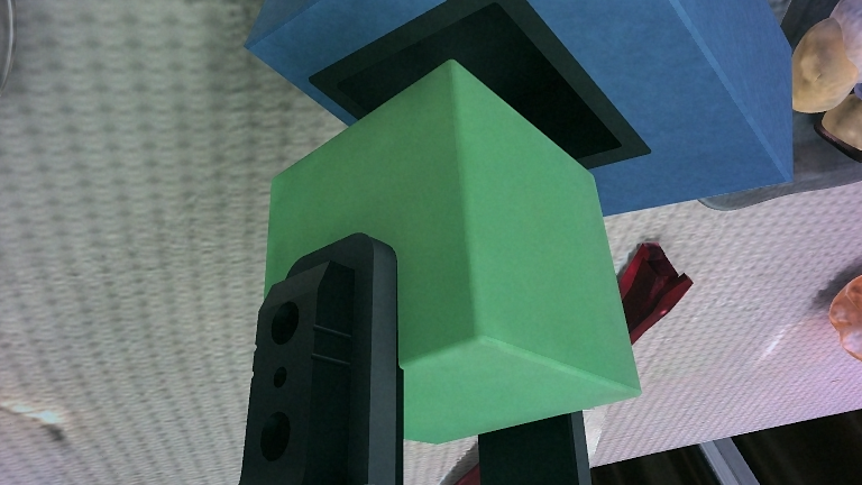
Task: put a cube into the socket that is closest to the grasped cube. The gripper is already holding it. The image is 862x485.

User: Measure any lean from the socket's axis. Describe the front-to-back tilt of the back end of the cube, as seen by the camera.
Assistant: Leaning toward the camera
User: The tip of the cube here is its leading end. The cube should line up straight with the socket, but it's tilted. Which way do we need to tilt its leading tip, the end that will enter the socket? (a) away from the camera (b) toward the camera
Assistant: b
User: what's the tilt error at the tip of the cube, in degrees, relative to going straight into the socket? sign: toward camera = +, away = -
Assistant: -4.8°
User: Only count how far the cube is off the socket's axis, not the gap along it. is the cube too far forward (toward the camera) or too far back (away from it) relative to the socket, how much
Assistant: too far forward, 8.6 mm
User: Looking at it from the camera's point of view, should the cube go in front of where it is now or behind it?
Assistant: behind
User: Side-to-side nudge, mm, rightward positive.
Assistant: 5.4 mm
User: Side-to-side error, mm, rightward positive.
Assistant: -5.4 mm
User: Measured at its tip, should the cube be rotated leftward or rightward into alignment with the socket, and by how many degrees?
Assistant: Rightward, 16.1°
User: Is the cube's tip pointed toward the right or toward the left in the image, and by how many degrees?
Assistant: Toward the left, 16.1°
